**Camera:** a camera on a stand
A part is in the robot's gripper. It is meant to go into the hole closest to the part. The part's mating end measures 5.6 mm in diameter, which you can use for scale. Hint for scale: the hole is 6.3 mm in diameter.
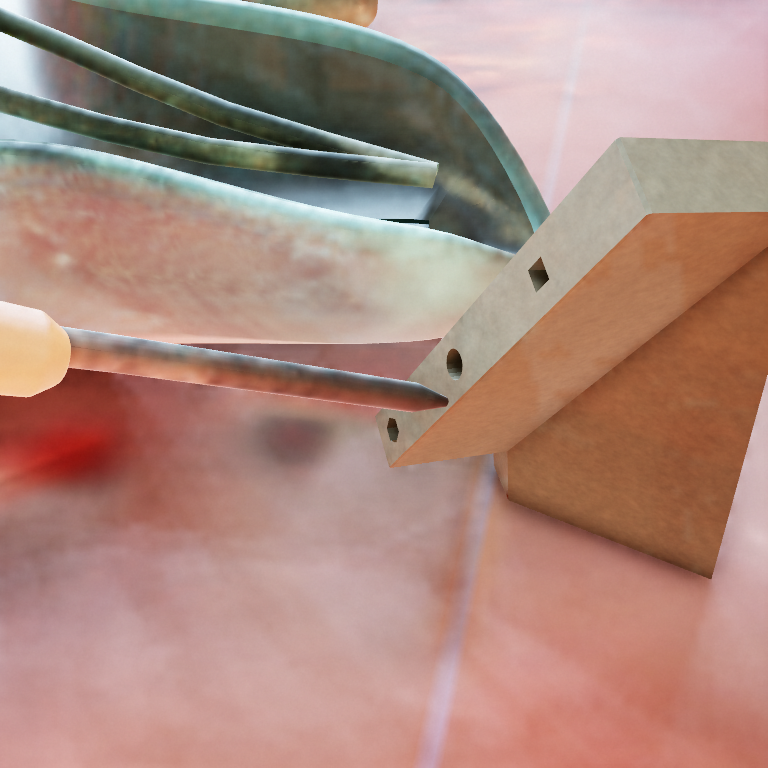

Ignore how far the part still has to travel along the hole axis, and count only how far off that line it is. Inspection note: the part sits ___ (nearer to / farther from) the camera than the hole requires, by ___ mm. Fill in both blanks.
Nearer to, 2.8 mm

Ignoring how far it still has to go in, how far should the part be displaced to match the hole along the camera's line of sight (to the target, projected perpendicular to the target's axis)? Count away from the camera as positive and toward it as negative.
+2.8 mm

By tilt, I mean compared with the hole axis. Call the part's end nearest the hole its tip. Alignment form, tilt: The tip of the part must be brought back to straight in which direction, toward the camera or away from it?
The tip must be brought back 14° toward the camera.

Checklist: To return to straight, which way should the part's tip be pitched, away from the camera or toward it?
The tip should be pitched 14° toward the camera.

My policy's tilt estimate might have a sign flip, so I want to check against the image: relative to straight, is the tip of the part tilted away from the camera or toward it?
The tip is tilted away from the camera.

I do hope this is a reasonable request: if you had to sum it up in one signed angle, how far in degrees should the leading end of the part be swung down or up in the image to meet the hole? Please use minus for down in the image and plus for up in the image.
+12°

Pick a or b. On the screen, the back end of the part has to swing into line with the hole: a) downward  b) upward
a

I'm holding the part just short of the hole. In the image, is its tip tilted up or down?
Down

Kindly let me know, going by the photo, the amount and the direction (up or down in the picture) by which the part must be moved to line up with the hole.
Up, 7.1 mm

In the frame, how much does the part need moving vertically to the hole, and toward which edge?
7.1 mm, toward the top edge
